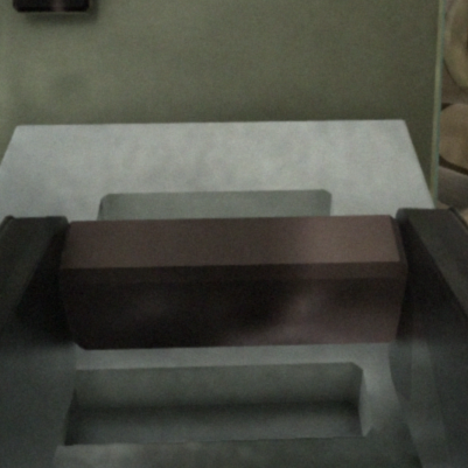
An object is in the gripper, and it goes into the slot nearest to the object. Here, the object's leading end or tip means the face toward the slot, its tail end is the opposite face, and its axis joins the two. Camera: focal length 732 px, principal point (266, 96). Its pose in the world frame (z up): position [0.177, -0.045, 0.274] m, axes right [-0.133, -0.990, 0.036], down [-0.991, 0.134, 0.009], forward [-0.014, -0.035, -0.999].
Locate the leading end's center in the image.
(238, 319)
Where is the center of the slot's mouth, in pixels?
(212, 401)
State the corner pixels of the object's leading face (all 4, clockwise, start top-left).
(84, 292), (389, 285), (401, 347), (72, 356)
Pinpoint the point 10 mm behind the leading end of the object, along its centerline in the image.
(236, 265)
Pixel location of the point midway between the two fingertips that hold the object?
(233, 288)
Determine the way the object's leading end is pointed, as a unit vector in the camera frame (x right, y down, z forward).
[-0.01, 0.79, 0.62]
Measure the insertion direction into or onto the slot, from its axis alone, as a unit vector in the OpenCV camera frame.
[-0.01, 0.84, 0.54]
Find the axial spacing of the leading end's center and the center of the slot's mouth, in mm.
13.6
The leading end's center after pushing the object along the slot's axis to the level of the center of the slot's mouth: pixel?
(239, 389)
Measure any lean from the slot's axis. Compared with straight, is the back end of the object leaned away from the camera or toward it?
Toward the camera
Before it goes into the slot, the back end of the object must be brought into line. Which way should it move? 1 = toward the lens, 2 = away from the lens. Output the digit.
2
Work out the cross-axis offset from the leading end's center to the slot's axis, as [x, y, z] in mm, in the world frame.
[-0.5, 3.5, 1.4]
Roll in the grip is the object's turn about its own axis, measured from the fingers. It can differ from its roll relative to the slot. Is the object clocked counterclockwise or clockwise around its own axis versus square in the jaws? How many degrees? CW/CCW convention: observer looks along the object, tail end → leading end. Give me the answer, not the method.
0°
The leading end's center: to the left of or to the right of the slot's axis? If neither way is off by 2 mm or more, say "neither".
right
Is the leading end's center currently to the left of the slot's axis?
no
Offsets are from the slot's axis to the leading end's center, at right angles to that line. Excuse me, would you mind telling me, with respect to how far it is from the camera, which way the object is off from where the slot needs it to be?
Too far from the camera
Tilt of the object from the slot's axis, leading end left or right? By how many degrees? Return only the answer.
1° right
